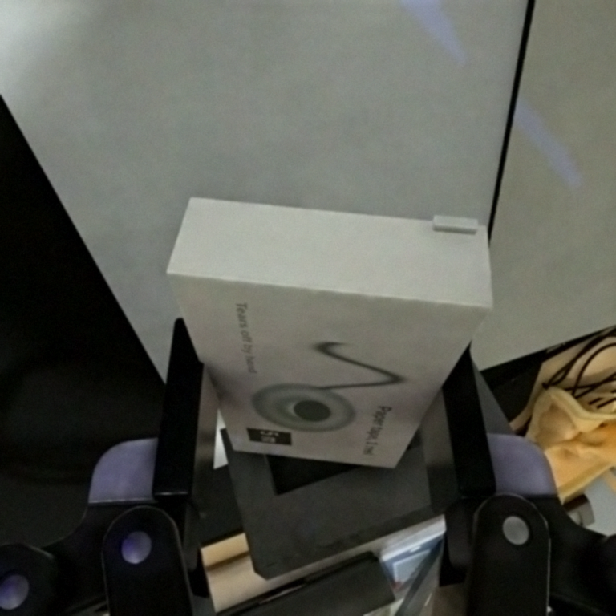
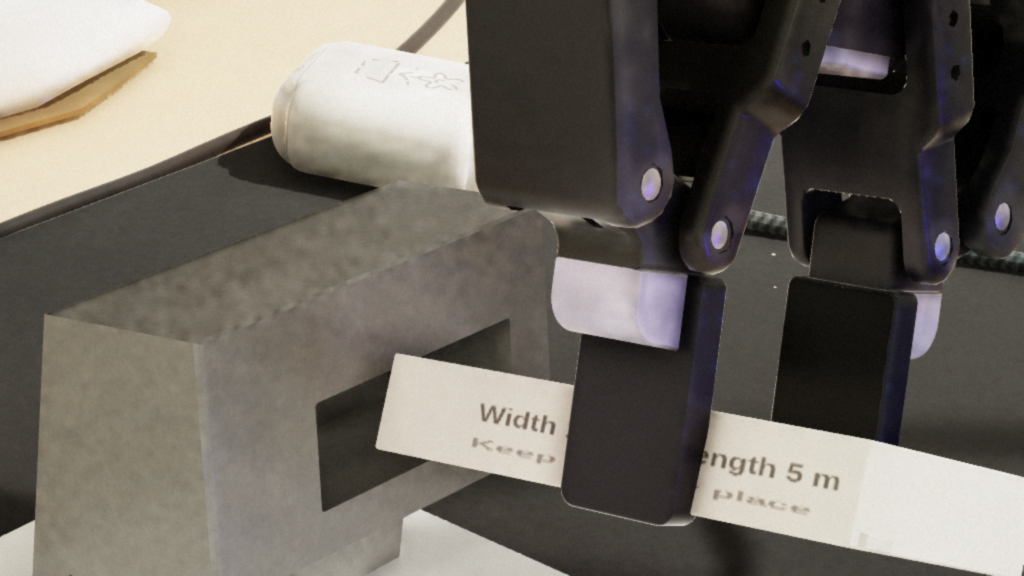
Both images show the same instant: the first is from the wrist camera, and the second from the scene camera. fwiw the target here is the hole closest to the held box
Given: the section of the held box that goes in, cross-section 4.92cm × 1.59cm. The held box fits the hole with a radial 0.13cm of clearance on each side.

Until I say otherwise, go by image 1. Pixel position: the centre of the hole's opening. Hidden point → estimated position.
[344, 440]
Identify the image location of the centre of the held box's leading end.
[316, 434]
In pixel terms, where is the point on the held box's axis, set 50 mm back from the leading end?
[323, 365]
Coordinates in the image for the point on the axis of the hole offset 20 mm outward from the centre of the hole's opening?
[345, 419]
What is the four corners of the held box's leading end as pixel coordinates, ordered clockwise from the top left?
[242, 401], [395, 418], [394, 468], [233, 450]
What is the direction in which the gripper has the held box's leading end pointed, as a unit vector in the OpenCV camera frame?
[-0.02, 0.52, 0.85]
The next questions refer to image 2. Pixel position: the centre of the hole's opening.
[418, 411]
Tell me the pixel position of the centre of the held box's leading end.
[478, 420]
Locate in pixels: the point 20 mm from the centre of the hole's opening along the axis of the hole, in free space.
[515, 431]
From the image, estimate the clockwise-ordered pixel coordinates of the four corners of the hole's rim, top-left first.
[314, 404], [509, 317], [514, 419], [322, 512]
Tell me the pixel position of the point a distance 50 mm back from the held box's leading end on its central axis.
[718, 467]
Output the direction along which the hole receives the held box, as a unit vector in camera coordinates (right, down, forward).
[-0.80, -0.14, 0.59]
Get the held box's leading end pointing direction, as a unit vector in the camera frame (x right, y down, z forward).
[-0.76, -0.12, 0.64]
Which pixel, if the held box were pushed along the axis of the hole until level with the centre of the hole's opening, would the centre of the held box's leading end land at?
[450, 414]
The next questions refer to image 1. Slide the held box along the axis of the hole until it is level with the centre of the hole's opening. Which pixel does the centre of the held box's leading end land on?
[316, 440]
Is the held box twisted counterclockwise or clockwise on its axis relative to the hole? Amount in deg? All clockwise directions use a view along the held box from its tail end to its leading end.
clockwise, 24°
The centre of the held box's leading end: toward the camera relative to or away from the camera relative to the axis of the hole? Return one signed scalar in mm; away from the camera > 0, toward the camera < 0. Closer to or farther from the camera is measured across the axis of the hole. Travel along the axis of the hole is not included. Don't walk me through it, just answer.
0.4
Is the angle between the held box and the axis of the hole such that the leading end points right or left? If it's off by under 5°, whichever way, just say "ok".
ok
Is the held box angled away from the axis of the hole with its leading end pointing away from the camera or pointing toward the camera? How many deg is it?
away, 1°
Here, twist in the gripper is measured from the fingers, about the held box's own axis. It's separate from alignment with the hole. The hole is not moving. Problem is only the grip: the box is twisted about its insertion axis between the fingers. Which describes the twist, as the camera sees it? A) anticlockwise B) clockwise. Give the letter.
B
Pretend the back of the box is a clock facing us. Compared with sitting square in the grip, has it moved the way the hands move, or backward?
It has moved the way the hands move, 7°.
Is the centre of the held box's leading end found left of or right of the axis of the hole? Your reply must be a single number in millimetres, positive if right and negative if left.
-8.7
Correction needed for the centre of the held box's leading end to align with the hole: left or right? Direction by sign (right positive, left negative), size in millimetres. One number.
8.7
